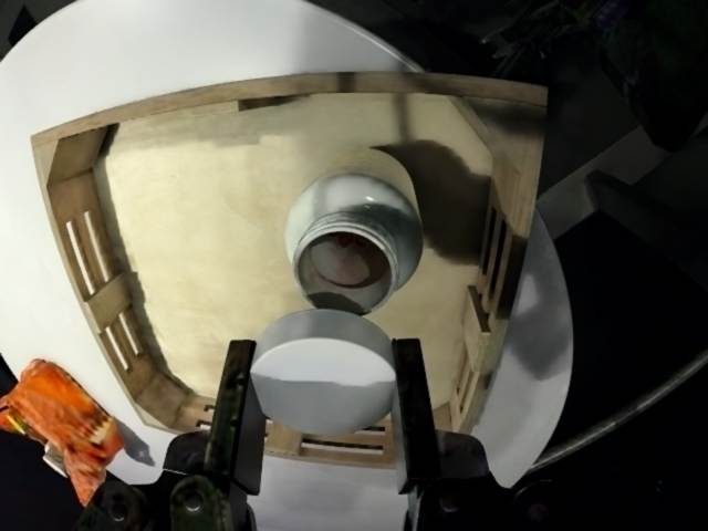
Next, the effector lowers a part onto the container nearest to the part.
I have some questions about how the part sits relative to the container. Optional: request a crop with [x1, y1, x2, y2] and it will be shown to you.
[140, 170, 480, 510]
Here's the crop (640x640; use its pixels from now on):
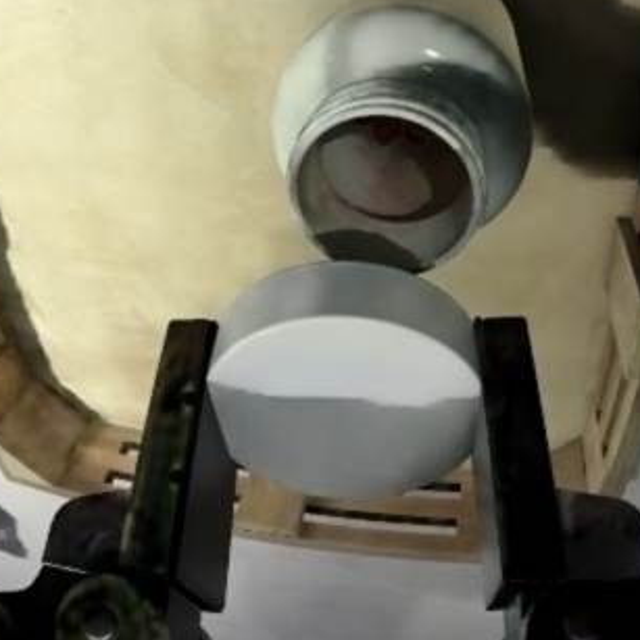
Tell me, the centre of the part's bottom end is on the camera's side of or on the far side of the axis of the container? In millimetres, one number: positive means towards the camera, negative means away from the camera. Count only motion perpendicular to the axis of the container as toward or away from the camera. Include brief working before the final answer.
Leading end at (347, 366), container at (381, 197)
Gap along the axis ≈ 30.1 mm
Pushed straight on, it lands at (376, 252)
Its miss has a component of 54.4 px away from the camera
Scale that way ≈ 4.63 px/mm
Offset = 54.4 / 4.63 = 11.7 mm
=> -11.7
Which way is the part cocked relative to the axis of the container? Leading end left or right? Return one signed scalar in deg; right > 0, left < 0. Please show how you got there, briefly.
Leading end at (347, 366)
10 mm back along its center line: (345, 417)
If it were straight, that would be at (335, 416)
The difference has a component of 10.0 px right
At about 7.3 px/mm, that's 10.0 / 7.3 = 1.4 mm
Its rear end leans asin(1.4 / 10) = 8° that way, so its leading end points left
=> -8
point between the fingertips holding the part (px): (349, 354)
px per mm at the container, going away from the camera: 4.9
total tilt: 8°
